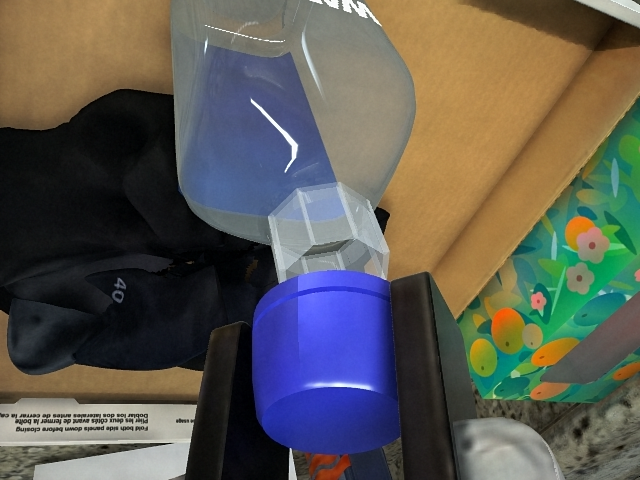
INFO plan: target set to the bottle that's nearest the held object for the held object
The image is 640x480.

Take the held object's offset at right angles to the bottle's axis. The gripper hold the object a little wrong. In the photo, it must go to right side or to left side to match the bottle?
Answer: Right side
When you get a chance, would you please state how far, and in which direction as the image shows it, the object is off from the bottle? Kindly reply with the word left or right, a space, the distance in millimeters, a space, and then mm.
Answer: left 2.6 mm
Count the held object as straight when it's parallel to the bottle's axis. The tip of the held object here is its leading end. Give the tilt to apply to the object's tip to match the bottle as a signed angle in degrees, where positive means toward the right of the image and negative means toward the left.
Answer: -12°
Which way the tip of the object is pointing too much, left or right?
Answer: It points too much to the right.
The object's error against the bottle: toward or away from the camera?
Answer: Toward
